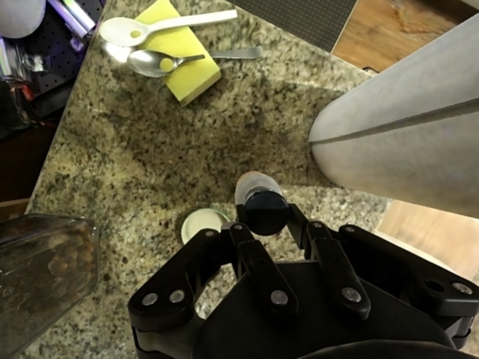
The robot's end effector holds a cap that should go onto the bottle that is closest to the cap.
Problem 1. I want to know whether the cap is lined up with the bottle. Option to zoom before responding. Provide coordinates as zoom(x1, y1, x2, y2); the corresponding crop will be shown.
zoom(220, 160, 320, 260)
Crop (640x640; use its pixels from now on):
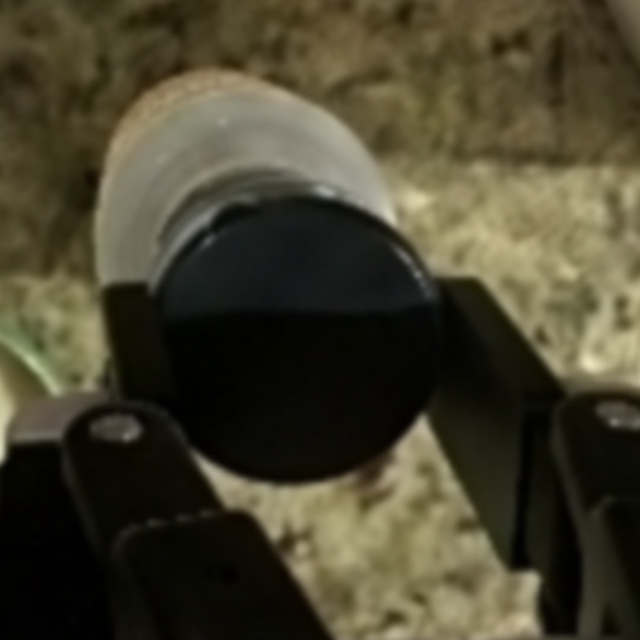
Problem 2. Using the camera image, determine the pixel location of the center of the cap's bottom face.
[280, 313]
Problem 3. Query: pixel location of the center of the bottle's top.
[261, 271]
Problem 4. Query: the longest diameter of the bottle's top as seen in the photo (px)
217 px
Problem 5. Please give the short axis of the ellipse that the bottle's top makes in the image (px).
211 px
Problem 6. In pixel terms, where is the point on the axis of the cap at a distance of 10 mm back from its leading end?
[292, 338]
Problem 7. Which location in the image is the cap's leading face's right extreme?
[420, 311]
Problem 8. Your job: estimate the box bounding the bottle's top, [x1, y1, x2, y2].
[153, 163, 368, 377]
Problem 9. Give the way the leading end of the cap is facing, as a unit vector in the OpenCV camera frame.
[-0.03, -0.18, 0.98]
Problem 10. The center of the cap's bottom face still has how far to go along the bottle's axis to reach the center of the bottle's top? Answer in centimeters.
Hard to tell when looking along the axis: roughly 0.20 to 2.10 cm. A side view would help.
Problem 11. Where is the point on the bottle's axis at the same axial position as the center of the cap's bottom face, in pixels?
[265, 279]
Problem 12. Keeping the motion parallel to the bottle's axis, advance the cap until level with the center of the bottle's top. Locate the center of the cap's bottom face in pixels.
[275, 304]
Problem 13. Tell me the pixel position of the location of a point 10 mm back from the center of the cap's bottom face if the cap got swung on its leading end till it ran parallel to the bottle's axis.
[289, 331]
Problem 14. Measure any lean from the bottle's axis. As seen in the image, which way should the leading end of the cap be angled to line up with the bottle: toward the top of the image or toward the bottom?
bottom
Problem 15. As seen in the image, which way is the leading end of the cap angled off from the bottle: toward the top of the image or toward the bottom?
top
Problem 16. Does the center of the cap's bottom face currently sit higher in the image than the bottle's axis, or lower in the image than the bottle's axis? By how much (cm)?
lower, 0.49 cm
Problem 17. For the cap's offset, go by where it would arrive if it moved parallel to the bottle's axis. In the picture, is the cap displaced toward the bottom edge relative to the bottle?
Yes
